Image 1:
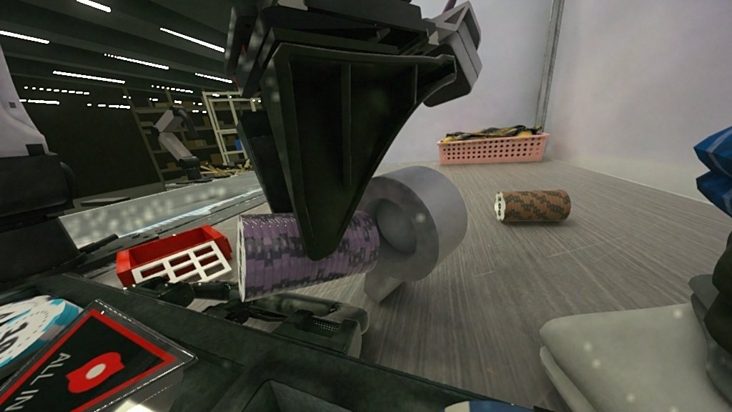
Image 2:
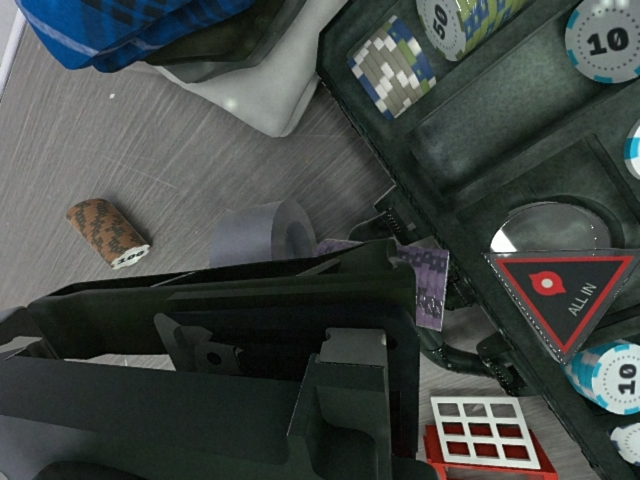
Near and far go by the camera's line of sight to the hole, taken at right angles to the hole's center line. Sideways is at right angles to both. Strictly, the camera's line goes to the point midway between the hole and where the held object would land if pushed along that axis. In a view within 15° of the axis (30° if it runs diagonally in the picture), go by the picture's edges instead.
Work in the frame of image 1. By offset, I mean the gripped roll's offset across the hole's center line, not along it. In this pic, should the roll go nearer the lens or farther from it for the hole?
Nearer
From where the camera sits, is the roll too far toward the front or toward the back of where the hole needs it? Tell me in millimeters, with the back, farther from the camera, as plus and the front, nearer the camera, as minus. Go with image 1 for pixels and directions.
+13.6 mm
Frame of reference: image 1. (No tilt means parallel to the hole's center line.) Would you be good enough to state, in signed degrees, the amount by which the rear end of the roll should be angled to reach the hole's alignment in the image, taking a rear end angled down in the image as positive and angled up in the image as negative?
+17°
